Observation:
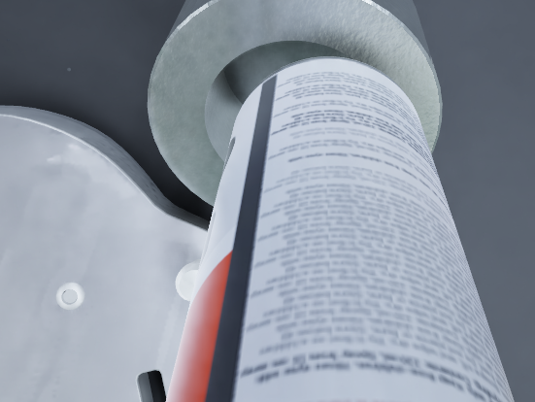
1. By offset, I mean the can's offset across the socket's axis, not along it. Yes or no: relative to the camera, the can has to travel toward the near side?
No
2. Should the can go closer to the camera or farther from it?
Farther
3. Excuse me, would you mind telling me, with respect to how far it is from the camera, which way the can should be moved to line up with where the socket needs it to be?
Farther from the camera
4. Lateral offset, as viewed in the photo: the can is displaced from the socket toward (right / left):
Right
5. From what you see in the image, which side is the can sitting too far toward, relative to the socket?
The right
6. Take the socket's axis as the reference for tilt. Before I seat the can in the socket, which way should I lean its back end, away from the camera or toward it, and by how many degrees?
Away from the camera, by 6 degrees.
